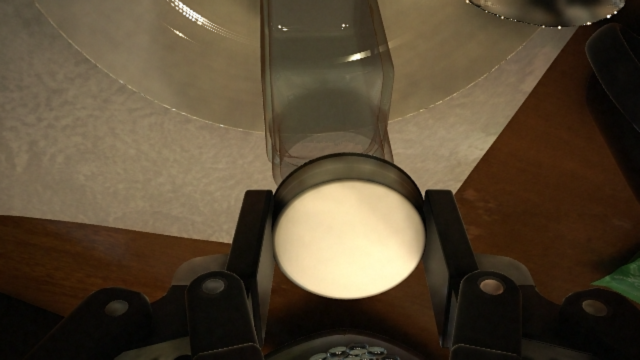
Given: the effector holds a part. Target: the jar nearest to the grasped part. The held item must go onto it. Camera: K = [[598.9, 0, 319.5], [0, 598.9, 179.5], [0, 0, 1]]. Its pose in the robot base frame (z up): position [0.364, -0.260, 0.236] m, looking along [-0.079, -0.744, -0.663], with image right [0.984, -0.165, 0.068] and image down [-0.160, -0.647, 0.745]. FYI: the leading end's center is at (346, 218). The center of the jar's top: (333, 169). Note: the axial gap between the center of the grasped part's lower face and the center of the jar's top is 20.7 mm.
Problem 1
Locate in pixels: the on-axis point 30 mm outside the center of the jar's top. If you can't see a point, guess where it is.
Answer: (342, 250)
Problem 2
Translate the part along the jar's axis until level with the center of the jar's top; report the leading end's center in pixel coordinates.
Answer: (340, 164)
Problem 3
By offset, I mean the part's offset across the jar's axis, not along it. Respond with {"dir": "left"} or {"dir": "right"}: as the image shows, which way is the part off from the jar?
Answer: {"dir": "right"}
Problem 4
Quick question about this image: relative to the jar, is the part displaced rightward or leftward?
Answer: It's displaced rightward.
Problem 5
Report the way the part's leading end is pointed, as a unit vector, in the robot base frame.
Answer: [0.02, -0.27, -0.96]
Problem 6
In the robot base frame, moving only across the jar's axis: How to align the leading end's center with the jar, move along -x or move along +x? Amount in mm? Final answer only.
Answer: -x, 2 mm
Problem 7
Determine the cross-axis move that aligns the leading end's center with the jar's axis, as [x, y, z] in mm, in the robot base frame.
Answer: [-2.5, -1.9, 0.0]
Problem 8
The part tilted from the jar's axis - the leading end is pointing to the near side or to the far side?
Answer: Far side
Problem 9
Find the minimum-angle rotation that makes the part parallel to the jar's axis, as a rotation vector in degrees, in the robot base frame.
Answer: [15, 1, 0]
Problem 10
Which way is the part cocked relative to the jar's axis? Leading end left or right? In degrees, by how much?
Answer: Right, 2.4°
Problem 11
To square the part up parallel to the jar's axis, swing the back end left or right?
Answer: Right
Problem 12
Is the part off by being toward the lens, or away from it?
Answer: Toward the lens, 2 mm.
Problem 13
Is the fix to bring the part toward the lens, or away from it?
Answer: Away from the lens, 2 mm.
